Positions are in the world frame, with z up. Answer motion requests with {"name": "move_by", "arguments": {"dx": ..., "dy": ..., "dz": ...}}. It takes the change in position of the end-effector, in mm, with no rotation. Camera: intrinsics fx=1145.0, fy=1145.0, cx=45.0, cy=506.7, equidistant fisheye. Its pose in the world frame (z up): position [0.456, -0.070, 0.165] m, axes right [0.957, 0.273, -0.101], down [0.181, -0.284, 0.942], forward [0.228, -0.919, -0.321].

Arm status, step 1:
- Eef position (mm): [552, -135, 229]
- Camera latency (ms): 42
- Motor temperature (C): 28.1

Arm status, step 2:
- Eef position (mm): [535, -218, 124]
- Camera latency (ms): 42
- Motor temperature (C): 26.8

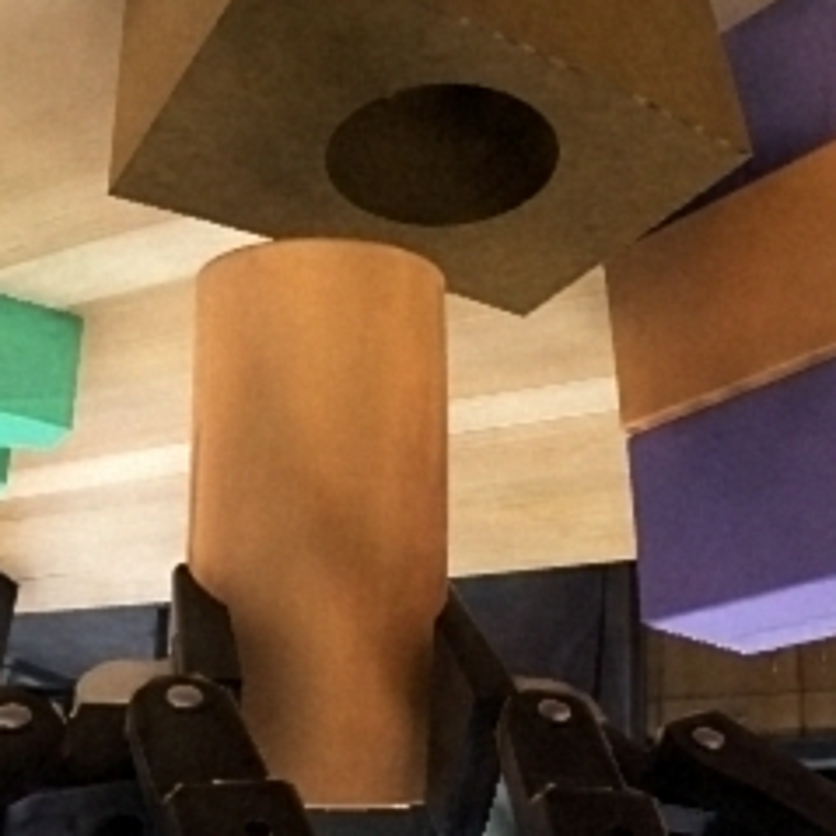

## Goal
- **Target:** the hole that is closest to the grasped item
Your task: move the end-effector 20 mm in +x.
{"name": "move_by", "arguments": {"dx": 20, "dy": 0, "dz": 0}}
